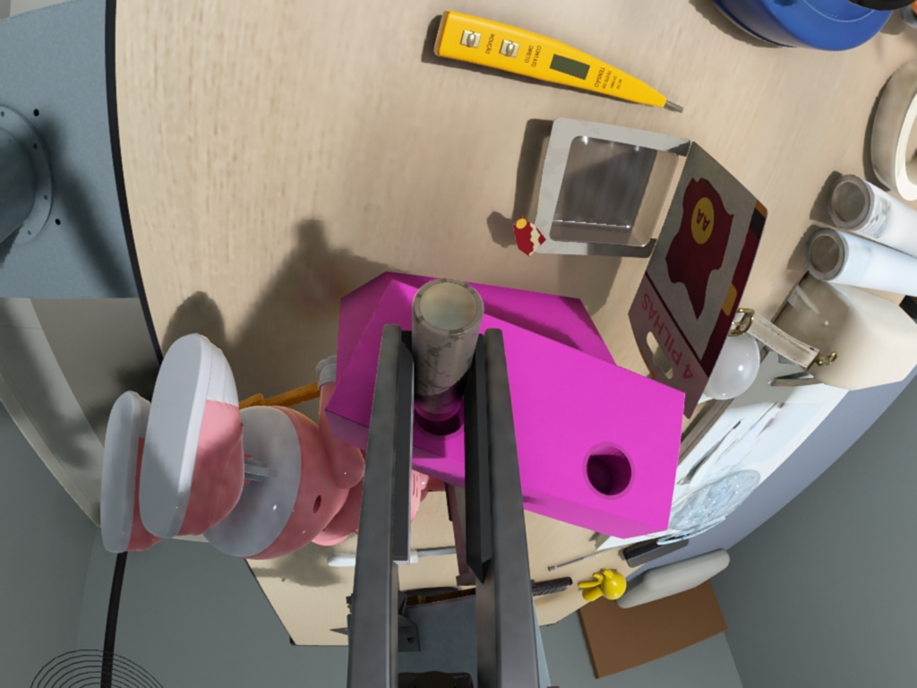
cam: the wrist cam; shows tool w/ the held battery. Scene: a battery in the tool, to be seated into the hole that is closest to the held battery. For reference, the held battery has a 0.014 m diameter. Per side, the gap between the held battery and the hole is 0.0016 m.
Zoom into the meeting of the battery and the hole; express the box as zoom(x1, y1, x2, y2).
zoom(380, 310, 550, 480)
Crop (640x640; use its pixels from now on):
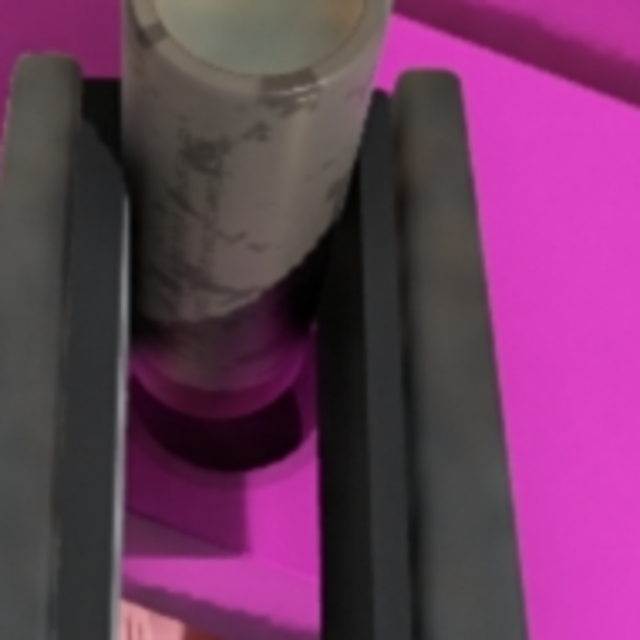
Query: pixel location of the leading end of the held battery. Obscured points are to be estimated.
(214, 341)
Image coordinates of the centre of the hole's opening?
(228, 375)
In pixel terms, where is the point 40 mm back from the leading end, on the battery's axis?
(245, 81)
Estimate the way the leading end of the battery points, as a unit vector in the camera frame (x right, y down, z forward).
[-0.09, 0.48, 0.87]
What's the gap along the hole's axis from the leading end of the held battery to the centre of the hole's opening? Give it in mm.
12 mm
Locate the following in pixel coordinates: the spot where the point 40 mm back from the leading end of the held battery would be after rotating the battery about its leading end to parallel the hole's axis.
(297, 90)
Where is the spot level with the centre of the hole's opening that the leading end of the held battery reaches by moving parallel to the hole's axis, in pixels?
(198, 389)
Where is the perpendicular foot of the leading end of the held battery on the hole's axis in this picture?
(246, 325)
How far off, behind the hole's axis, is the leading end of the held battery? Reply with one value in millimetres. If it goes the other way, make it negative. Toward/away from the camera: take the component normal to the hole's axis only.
-2
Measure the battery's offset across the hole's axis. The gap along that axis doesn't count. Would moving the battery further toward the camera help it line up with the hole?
No
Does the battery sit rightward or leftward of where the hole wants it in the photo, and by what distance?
Leftward, 2 mm
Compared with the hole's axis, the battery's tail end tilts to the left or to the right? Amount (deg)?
Left, 4°
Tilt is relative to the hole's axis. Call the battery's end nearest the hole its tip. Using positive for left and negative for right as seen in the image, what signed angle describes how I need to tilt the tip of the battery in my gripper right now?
4°
